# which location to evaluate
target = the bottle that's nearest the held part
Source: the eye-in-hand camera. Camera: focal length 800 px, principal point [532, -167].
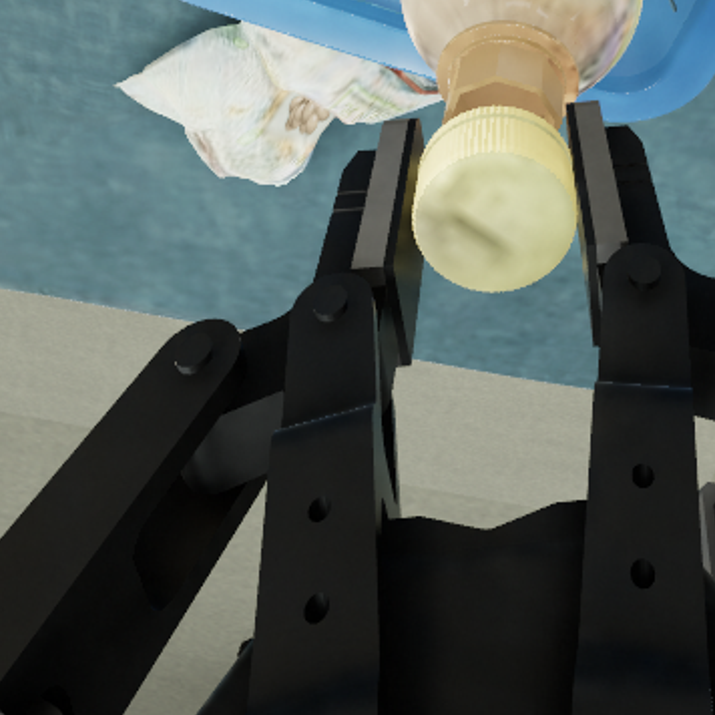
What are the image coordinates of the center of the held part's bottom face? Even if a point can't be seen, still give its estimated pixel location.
[496, 176]
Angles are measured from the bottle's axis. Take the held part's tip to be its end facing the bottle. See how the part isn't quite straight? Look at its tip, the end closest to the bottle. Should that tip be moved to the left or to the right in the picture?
Right
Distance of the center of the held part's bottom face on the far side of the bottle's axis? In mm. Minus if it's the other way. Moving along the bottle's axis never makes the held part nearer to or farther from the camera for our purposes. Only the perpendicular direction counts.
1.8
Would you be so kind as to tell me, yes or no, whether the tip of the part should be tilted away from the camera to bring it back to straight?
No
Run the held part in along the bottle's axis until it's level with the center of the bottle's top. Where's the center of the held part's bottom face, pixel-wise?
[502, 129]
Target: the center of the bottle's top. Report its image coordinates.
[501, 122]
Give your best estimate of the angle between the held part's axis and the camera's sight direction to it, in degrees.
34.6°
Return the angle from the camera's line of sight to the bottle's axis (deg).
45.5°
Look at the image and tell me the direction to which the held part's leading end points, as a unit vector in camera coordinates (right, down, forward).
[-0.04, -0.20, 0.98]
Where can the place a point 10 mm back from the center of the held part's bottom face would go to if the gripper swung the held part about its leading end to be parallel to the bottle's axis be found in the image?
[491, 220]
